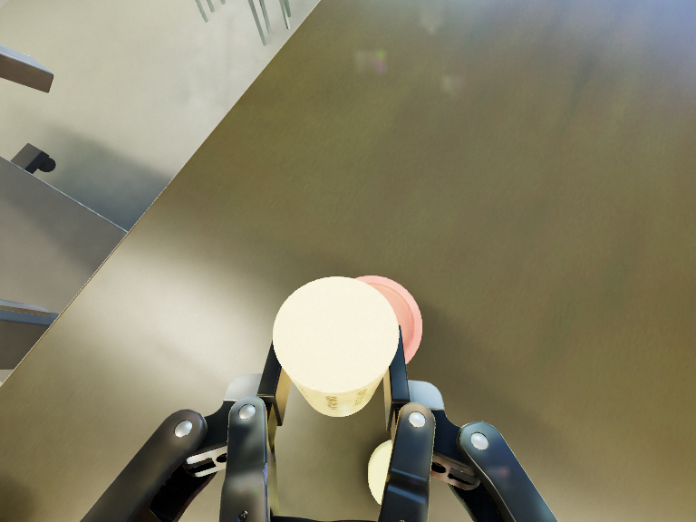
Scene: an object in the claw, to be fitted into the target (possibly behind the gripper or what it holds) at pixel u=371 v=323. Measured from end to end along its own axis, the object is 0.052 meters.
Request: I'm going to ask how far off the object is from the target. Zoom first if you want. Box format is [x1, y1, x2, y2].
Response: [190, 212, 500, 522]
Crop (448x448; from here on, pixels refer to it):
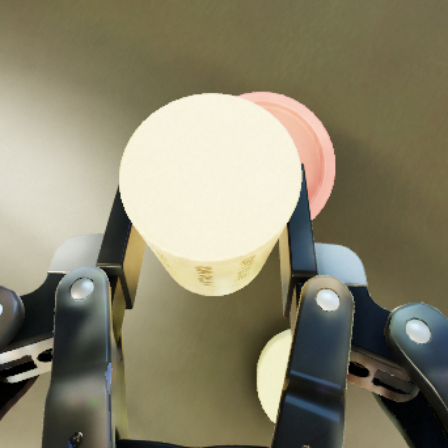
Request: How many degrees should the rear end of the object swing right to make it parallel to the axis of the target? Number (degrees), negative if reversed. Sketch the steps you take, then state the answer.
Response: Leading end at [214, 236]
50 mm back along its center line: [210, 171]
If it were straight, that would be at [196, 243]
The difference has a component of 11.8 px right
At about 4.02 px/mm, that's 11.8 / 4.02 = 2.9 mm
Its rear end leans asin(2.9 / 50) = 3° that way, so its leading end points left
So: -3
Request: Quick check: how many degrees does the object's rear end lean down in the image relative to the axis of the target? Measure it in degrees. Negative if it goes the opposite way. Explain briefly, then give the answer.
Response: Leading end at [214, 236]
50 mm back along its center line: [210, 171]
If it were straight, that would be at [196, 243]
The difference has a component of 73.2 px up in the image
At about 4.2 px/mm, that's 73.2 / 4.2 = 17.4 mm
Its rear end leans asin(17.4 / 50) = 20° that way, so its leading end points down in the image
So: -20
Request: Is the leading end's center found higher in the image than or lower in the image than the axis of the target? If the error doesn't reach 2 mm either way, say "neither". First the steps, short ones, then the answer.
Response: Leading end at [214, 236], target at [262, 161]
Gap along the axis ≈ 8.1 mm
Pushed straight in, it lands at [216, 236]
Its miss has a component of 74.2 px down in the image
Scale that way ≈ 2.84 px/mm
Offset = 74.2 / 2.84 = 26.1 mm
So: lower
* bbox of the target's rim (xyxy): [200, 102, 324, 226]
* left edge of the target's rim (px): [200, 162]
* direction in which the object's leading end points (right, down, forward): [-0.01, 0.62, 0.79]
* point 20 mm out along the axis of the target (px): [262, 154]
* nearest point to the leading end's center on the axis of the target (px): [262, 159]
